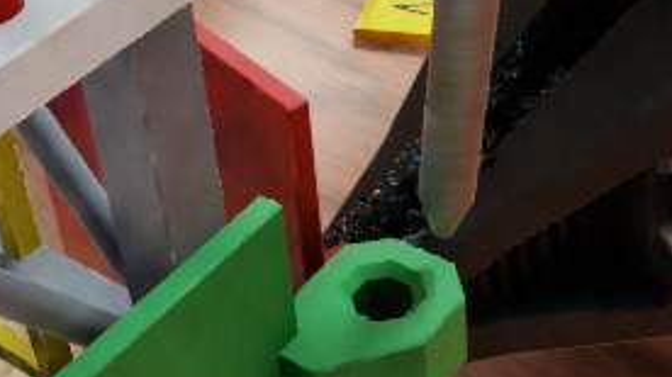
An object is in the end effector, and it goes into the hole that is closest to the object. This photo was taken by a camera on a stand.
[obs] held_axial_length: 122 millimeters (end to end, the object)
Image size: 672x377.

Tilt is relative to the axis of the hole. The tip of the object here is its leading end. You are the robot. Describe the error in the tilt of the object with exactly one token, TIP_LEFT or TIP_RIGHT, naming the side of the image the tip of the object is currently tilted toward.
TIP_LEFT

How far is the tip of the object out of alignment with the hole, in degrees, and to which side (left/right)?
5 degrees, left

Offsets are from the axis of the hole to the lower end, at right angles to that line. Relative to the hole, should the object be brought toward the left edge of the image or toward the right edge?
It should be brought toward the left edge.

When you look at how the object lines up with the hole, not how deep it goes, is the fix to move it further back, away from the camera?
No

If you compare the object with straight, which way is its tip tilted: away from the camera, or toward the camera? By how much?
Away from the camera, 6 degrees

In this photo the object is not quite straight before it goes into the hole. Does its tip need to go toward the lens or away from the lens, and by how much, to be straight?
Toward the lens, 6°
